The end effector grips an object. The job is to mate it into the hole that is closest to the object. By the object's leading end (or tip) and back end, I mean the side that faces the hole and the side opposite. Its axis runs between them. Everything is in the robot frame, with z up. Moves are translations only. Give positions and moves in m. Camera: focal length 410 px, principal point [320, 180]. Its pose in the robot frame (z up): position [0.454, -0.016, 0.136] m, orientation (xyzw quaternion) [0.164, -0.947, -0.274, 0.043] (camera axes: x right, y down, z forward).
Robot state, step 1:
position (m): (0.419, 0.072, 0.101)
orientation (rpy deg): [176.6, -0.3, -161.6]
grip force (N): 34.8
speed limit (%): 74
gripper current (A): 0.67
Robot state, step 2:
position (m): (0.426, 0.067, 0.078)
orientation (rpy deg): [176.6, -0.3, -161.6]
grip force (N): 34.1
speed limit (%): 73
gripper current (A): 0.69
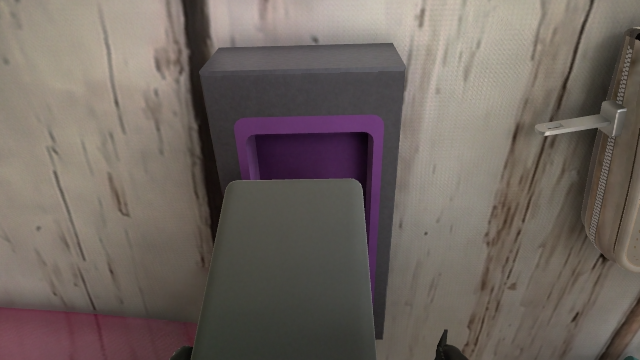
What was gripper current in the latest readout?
0.69 A
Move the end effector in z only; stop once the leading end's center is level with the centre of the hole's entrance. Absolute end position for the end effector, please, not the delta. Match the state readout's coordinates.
(0.426, 0.067, 0.066)
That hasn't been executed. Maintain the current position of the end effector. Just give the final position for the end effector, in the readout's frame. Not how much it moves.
(0.426, 0.067, 0.078)
